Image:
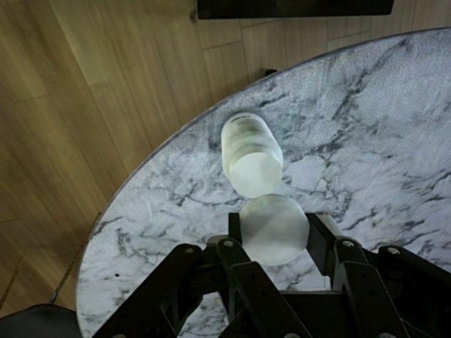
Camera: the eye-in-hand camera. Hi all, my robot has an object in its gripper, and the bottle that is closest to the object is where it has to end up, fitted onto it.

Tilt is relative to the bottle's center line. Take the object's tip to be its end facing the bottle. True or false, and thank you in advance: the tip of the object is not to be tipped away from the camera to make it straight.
True
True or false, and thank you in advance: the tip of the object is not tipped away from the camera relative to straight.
False
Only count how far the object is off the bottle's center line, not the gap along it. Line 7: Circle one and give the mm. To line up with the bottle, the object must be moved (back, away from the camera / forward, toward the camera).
Forward, toward the camera, 18.1 mm
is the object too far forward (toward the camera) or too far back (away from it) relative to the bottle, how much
too far back, 18.1 mm
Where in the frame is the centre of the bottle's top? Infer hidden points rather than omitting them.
(256, 176)
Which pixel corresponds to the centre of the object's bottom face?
(270, 224)
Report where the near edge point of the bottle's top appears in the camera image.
(249, 153)
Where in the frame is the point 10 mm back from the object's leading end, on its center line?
(273, 233)
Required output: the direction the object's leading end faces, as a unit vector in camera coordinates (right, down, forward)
[-0.02, -0.32, 0.95]
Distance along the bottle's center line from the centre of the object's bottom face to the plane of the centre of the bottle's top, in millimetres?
36.3 mm
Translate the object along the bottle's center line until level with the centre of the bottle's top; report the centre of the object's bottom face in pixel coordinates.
(261, 194)
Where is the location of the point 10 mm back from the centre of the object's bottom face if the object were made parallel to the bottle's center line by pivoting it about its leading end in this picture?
(273, 235)
